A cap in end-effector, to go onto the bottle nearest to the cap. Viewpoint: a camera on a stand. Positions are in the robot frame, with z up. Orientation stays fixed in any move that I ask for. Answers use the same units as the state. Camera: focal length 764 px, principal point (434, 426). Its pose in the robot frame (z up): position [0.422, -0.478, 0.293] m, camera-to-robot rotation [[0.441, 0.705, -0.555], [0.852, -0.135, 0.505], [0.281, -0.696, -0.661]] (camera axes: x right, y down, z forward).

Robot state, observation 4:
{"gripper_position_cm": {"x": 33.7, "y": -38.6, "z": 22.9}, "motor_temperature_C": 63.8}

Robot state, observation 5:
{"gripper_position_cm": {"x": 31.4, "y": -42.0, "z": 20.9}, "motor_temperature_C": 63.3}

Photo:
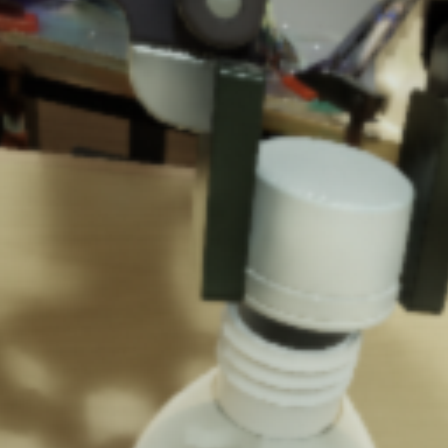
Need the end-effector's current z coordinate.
20.9

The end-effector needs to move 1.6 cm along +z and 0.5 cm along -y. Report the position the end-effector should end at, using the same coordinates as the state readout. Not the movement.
{"x": 31.4, "y": -42.5, "z": 22.5}

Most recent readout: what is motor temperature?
63.3 C
